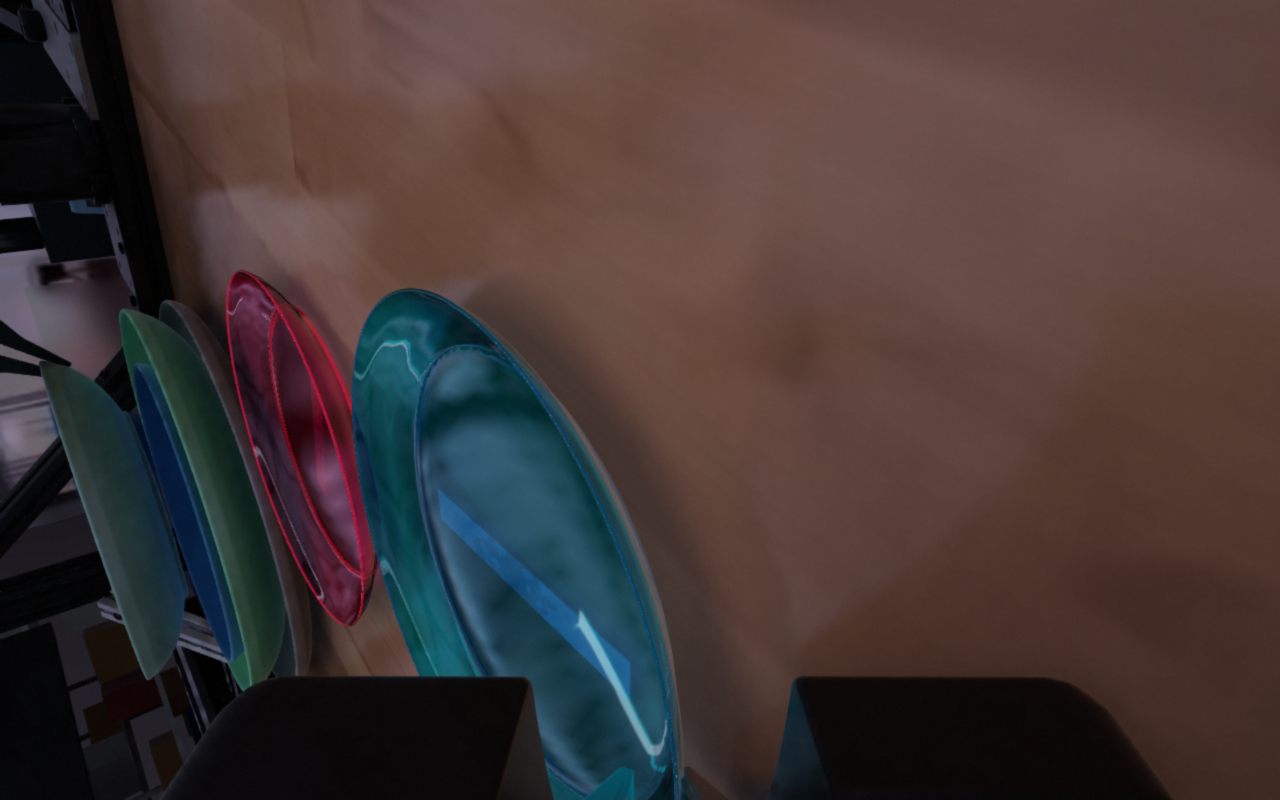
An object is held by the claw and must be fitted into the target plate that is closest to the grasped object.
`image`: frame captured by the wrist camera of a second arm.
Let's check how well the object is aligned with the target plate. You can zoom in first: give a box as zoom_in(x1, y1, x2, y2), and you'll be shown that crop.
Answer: zoom_in(0, 210, 590, 800)
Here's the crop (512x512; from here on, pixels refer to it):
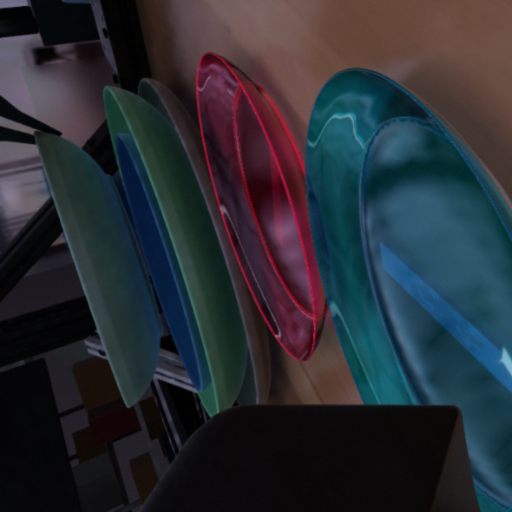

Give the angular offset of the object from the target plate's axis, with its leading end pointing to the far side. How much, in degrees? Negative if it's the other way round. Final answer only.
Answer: -0.5

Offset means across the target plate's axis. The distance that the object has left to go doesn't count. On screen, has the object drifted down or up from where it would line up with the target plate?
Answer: Up

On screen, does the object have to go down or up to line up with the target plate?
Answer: Down

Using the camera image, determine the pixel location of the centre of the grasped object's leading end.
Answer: [138, 254]

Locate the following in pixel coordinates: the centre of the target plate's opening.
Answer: [157, 263]

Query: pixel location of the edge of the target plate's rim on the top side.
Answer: [116, 138]

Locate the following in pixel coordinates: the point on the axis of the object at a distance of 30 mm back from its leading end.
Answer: [89, 269]

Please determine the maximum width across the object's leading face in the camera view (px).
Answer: 167 px

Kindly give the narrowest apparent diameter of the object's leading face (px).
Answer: 8 px

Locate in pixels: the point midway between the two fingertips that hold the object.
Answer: [58, 138]

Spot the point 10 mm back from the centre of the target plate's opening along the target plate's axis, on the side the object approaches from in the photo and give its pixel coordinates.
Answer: [142, 268]

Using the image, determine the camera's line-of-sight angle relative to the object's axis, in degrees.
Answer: 87.6 degrees

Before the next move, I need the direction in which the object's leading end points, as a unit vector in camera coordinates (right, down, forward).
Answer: [0.77, -0.26, 0.58]

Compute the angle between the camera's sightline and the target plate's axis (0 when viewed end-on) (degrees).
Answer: 86.1 degrees

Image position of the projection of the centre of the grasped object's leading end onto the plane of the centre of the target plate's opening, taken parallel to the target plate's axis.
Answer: [153, 250]

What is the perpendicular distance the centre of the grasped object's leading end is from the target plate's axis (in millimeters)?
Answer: 12 mm
